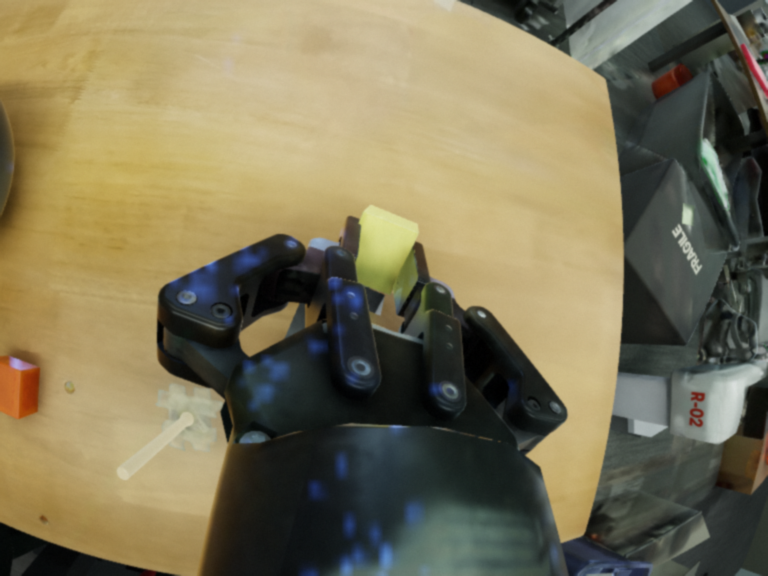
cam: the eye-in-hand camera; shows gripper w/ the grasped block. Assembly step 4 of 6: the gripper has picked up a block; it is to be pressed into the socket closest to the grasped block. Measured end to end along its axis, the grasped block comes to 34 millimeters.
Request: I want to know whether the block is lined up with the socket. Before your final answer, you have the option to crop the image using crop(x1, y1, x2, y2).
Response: crop(300, 230, 450, 380)
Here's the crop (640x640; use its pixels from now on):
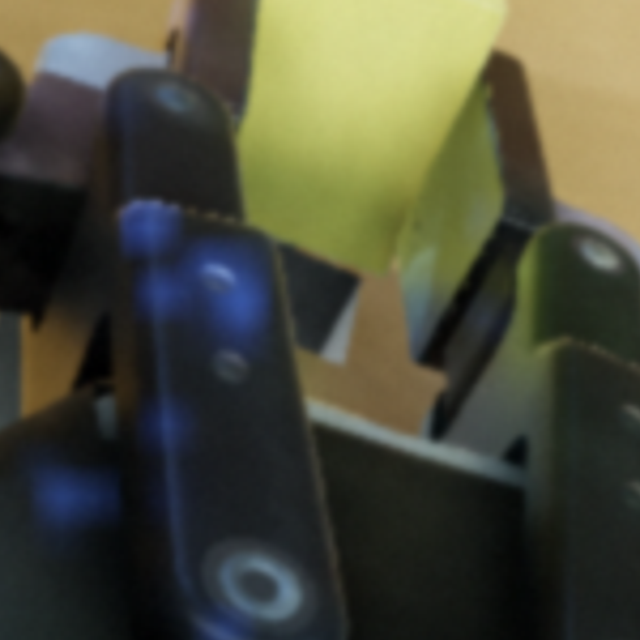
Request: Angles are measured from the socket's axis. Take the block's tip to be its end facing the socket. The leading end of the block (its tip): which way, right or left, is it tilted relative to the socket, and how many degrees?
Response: Right, 4°
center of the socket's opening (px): (246, 273)
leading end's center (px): (286, 203)
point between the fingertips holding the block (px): (332, 68)
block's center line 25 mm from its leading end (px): (367, 15)
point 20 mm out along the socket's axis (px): (317, 134)
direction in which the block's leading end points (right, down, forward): [-0.39, 0.87, 0.32]
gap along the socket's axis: 0.0110 m
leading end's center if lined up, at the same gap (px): (284, 197)
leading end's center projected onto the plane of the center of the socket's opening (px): (248, 279)
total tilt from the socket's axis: 4°
